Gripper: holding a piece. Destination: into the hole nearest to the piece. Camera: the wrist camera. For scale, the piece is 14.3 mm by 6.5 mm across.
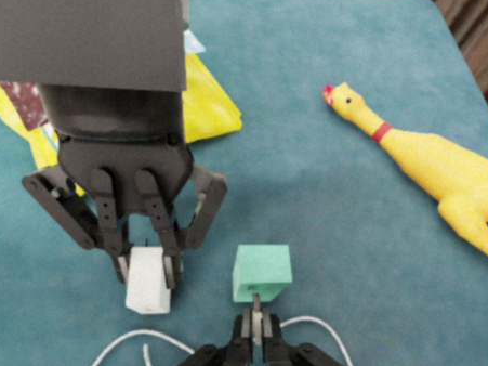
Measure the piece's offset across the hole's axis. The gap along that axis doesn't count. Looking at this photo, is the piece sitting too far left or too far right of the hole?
It's sitting too far right.

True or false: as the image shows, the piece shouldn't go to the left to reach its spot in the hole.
False

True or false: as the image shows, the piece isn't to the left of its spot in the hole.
True

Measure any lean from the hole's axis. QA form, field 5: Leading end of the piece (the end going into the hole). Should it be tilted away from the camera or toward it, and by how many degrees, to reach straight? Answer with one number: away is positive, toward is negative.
20°
